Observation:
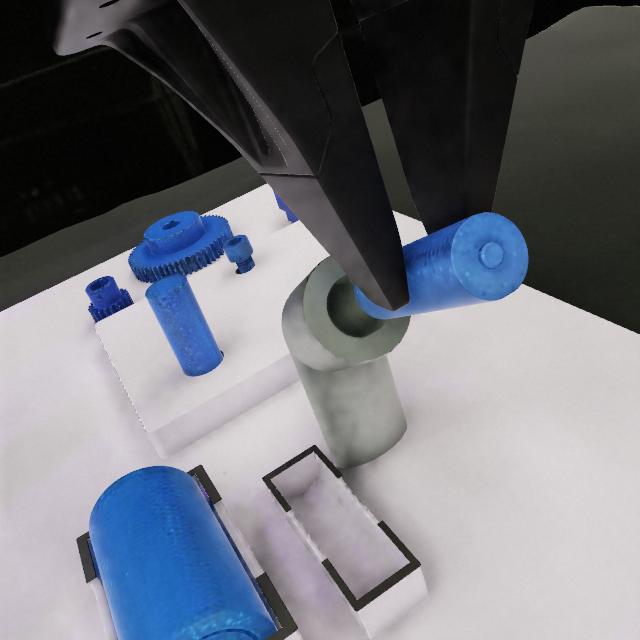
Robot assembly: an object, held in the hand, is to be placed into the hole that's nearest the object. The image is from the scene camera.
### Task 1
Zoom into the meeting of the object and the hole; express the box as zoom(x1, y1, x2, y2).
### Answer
zoom(240, 170, 460, 390)
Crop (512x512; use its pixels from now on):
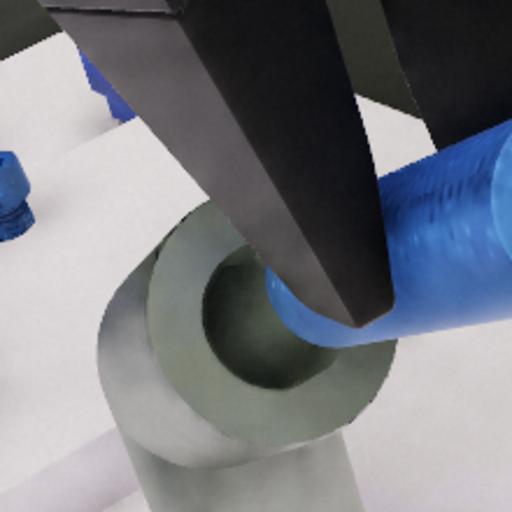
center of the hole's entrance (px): (275, 313)
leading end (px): (330, 276)
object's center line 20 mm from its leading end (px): (411, 252)
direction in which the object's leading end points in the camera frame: [-0.27, 0.06, 0.96]
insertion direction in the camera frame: [-0.23, 0.16, 0.96]
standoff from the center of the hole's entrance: 4 mm
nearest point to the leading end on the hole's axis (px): (287, 306)
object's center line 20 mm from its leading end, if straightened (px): (402, 230)
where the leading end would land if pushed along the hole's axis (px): (317, 284)

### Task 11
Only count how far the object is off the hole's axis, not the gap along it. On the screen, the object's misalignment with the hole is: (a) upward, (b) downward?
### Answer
(a) upward

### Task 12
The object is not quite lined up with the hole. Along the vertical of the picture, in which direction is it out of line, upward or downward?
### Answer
Upward

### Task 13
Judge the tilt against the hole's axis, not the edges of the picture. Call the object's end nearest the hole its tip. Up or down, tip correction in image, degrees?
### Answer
Down 5°

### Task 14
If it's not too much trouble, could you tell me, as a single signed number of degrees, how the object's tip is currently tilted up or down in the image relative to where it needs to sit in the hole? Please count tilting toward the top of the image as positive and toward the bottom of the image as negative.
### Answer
+5°
